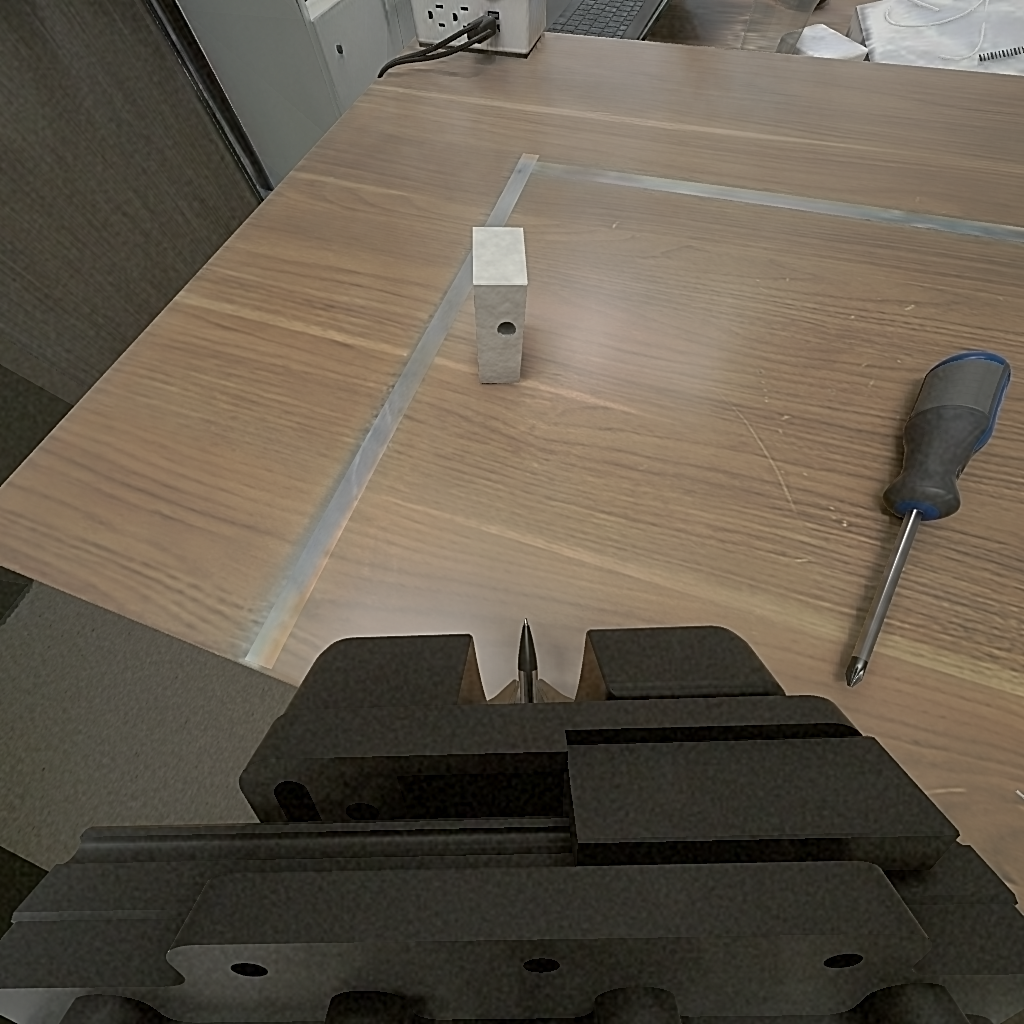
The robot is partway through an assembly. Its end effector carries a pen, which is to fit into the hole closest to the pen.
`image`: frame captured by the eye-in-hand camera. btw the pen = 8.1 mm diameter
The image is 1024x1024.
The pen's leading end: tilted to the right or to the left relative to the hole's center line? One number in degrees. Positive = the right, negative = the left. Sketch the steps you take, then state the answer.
Leading end at (525, 618)
20 mm back along its center line: (527, 668)
If it were straight, that would be at (528, 671)
The difference has a component of 0.7 px to the left
At about 2.52 px/mm, that's 0.7 / 2.52 = 0.3 mm
Its back end leans asin(0.3 / 20) = 1° that way, so its leading end points to the right
Answer: 1
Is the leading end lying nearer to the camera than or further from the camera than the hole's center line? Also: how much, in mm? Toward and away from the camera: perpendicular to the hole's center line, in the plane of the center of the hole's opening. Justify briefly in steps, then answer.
Leading end at (525, 618), hole at (506, 329)
Gap along the axis ≈ 161.1 mm
Pushed straight in, it lands at (509, 325)
Its miss has a component of 3.8 px nearer to the camera
Scale that way ≈ 1.45 px/mm
Offset = 3.8 / 1.45 = 2.6 mm
Answer: 2.6 mm nearer
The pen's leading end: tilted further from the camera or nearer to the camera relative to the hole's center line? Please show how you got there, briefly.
If it were straight, the pen would be seen about 84° from end-on
It's seen about 100° from end-on
Its back end leans 100 - 84 = 16° further from the camera, so its leading end points nearer to the camera
Answer: nearer
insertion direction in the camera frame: [-0.04, -0.93, 0.37]
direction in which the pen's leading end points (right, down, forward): [-0.04, -0.99, 0.10]
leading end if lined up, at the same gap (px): (521, 618)
